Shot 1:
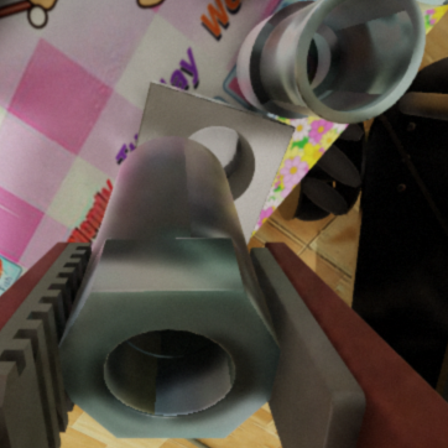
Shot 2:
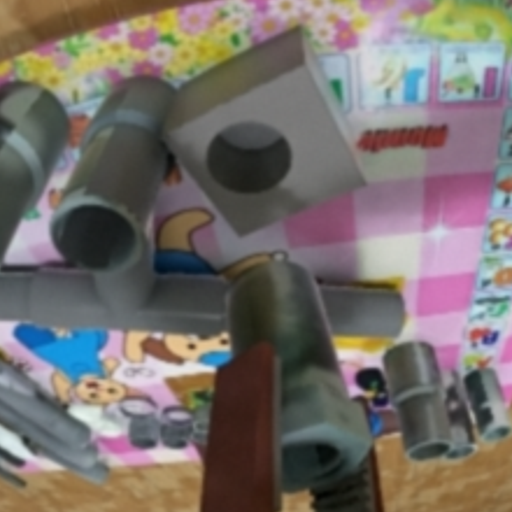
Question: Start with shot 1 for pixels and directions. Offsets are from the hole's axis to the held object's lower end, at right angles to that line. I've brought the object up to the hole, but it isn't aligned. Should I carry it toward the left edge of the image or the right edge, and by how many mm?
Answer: The right edge, 18 mm
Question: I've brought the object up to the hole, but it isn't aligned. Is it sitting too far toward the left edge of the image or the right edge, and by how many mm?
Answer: The left edge, 18 mm
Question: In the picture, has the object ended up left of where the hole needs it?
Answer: Yes
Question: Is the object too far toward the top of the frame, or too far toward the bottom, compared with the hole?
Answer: Too far toward the top
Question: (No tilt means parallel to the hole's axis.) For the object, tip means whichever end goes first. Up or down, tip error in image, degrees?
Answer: Up 8.5°
